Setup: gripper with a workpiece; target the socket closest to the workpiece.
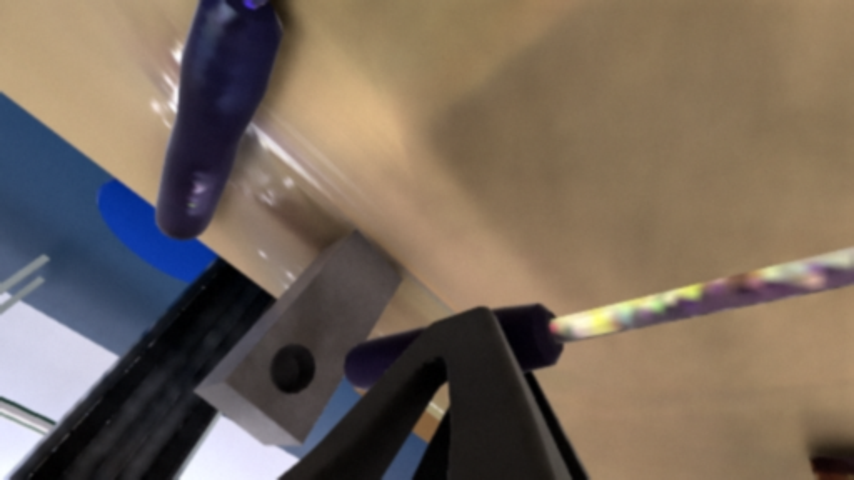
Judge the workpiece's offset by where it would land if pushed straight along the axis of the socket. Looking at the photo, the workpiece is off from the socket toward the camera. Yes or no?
No

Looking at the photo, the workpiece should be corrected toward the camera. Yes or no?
Yes

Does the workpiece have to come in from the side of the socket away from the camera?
Yes

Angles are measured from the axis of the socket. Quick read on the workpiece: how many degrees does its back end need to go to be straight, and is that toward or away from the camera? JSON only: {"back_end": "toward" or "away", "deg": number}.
{"back_end": "toward", "deg": 6}

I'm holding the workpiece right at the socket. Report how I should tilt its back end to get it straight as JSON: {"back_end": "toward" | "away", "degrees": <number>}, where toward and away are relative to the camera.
{"back_end": "toward", "degrees": 6}

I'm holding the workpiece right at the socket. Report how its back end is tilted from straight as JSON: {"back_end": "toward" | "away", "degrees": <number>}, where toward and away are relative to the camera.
{"back_end": "away", "degrees": 6}

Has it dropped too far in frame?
Yes

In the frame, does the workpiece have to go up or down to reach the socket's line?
It has to go up in the frame.
